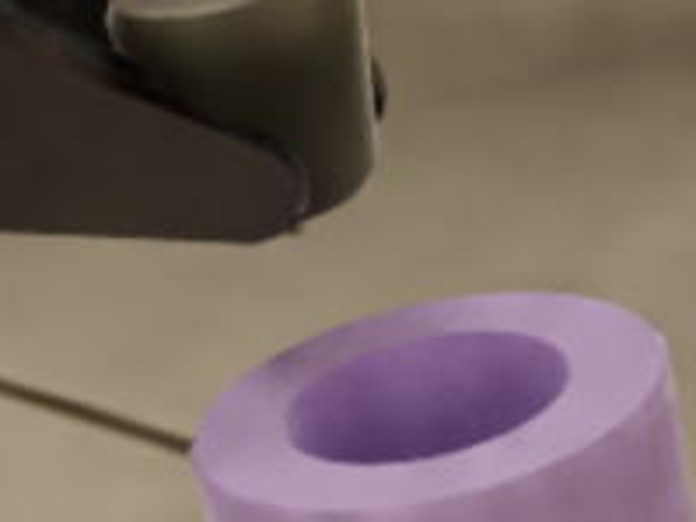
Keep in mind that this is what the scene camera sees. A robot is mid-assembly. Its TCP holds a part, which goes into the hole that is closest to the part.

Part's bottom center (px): [276, 192]
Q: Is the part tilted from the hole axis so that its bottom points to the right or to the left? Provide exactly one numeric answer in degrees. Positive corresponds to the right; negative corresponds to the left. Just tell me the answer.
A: 0
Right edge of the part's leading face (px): [382, 167]
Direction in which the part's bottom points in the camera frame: [0.24, 0.83, 0.50]
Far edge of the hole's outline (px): [410, 340]
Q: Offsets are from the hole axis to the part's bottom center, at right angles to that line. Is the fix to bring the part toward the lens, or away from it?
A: Toward the lens, 16.6 mm.
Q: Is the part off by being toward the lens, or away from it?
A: Away from the lens, 16.6 mm.
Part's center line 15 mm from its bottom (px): [237, 18]
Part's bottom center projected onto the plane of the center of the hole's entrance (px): [309, 340]
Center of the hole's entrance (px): [425, 396]
